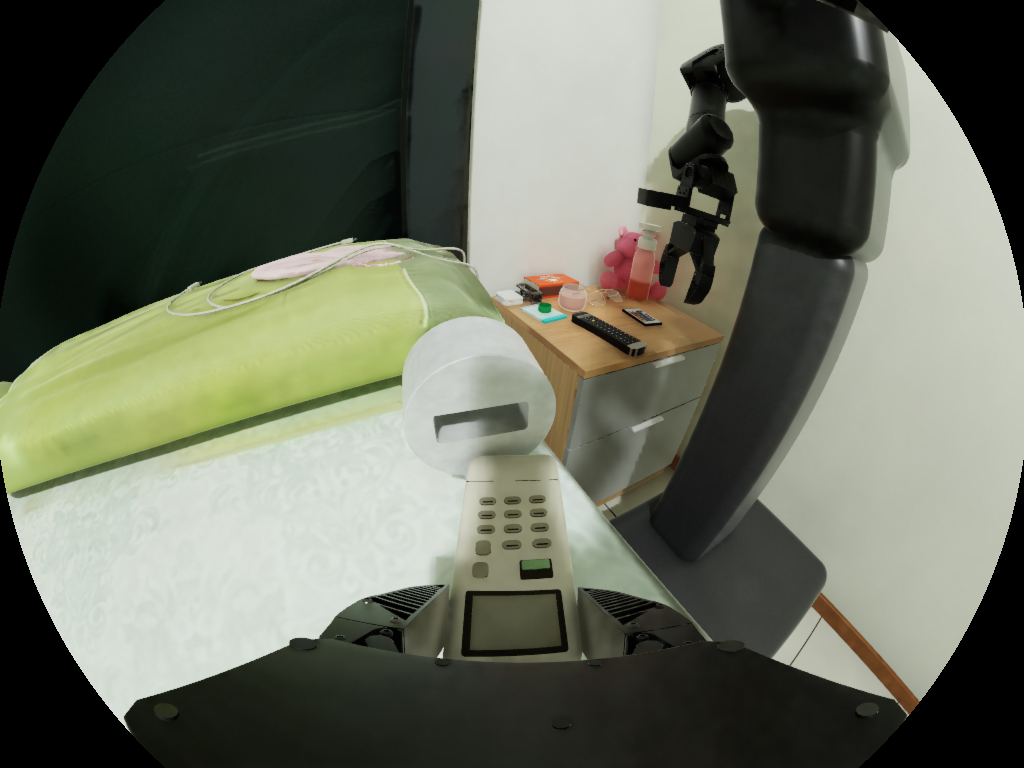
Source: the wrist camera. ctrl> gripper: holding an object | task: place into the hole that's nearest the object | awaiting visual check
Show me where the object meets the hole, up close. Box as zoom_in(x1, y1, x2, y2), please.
zoom_in(340, 310, 710, 680)
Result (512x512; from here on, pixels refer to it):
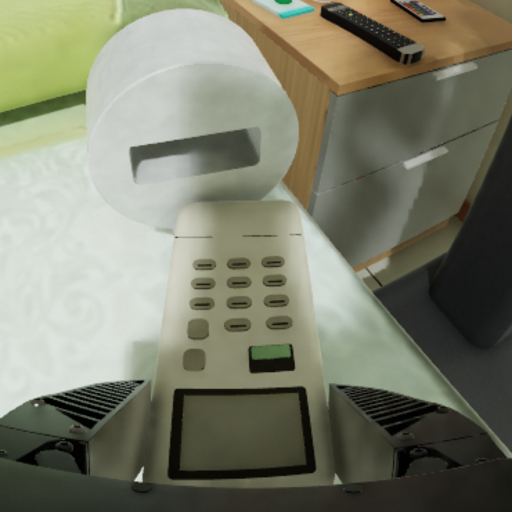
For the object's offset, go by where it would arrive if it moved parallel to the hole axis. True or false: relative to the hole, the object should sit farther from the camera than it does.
False
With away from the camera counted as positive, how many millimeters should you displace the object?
-37.8 mm
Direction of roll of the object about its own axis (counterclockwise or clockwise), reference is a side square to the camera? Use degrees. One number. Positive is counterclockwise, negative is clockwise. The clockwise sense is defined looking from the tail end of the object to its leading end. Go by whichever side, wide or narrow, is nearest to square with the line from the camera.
2
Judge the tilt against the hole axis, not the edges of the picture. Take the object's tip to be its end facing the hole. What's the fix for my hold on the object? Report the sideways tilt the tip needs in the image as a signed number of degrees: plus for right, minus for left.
-13°
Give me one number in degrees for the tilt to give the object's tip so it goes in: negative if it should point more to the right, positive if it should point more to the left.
+13°
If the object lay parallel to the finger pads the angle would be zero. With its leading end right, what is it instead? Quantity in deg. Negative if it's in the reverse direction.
-1
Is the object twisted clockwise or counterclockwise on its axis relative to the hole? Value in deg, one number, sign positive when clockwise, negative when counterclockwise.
-1
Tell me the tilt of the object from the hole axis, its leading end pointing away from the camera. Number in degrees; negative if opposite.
11
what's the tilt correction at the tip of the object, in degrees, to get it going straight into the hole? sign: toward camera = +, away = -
+11°
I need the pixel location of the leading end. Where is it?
(238, 215)
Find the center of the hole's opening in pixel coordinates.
(197, 156)
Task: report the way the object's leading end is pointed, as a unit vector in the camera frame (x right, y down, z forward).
[0.00, -0.45, 0.89]
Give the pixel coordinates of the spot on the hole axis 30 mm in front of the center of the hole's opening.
(211, 204)
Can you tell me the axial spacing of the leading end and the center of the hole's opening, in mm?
7.4 mm
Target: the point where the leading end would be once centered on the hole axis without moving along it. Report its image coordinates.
(200, 167)
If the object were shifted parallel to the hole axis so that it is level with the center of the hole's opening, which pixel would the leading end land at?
(234, 204)
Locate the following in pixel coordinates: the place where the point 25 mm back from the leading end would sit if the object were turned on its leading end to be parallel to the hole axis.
(253, 254)
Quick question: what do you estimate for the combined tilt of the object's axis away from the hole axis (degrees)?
17°
